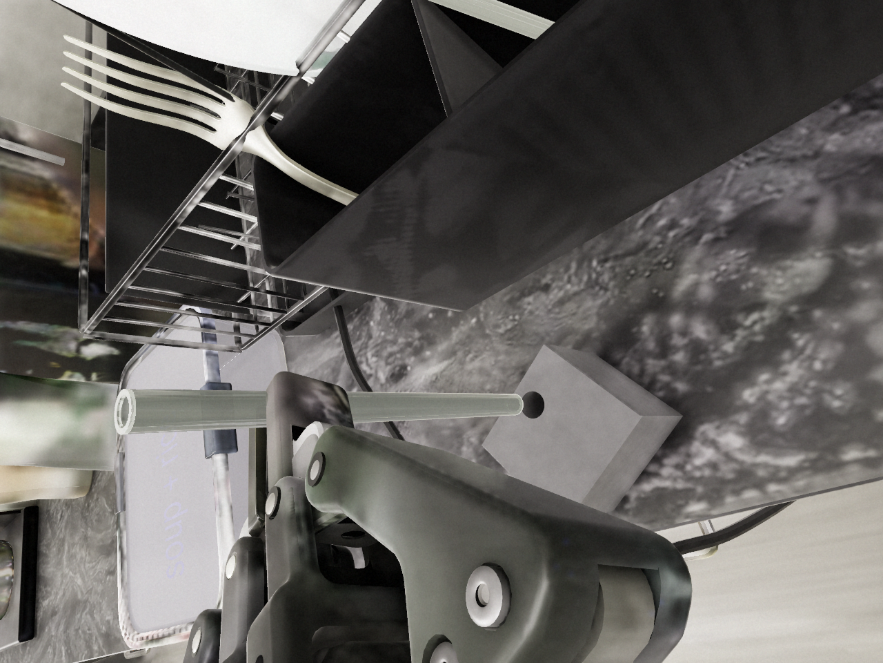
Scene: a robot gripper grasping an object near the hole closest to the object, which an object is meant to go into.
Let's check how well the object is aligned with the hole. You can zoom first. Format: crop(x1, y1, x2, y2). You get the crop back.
crop(450, 350, 570, 470)
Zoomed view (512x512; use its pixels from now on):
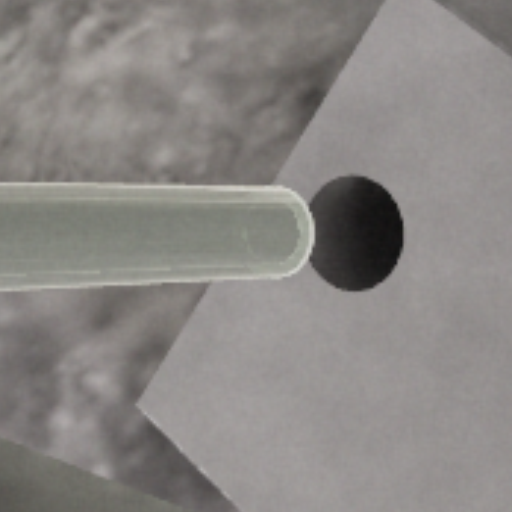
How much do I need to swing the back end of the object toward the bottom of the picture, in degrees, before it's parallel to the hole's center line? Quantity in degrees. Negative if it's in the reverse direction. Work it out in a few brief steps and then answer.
Leading end at (274, 231)
30 mm back along its center line: (111, 234)
If it were straight, that would be at (105, 226)
The difference has a component of 7.9 px toward the bottom of the picture
At about 10.43 px/mm, that's 7.9 / 10.43 = 0.8 mm
Its back end leans asin(0.8 / 30) = 2° that way, so its leading end points toward the top of the picture
Answer: -2
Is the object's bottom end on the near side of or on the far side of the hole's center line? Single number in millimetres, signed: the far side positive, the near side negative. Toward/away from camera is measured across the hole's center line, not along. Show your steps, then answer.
Leading end at (274, 231), hole at (352, 233)
Gap along the axis ≈ 2.6 mm
Pushed straight in, it lands at (287, 231)
Its miss has a component of 65.0 px to the far side
Scale that way ≈ 8.08 px/mm
Offset = 65.0 / 8.08 = 8.0 mm
Answer: 8.0
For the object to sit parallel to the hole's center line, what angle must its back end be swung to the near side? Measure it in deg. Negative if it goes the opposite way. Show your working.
Leading end at (274, 231)
30 mm back along its center line: (111, 234)
If it were straight, that would be at (105, 226)
The difference has a component of 5.3 px to the near side
At about 8.27 px/mm, that's 5.3 / 8.27 = 0.6 mm
Its back end leans asin(0.6 / 30) = 1° that way, so its leading end points to the far side
Answer: -1
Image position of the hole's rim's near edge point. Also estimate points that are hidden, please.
(404, 234)
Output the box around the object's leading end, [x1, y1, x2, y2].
[236, 185, 314, 277]
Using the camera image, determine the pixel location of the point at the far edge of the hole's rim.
(302, 231)
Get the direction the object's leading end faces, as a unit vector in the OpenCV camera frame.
[0.64, 0.10, 0.76]
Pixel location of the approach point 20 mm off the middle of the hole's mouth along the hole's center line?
(247, 229)
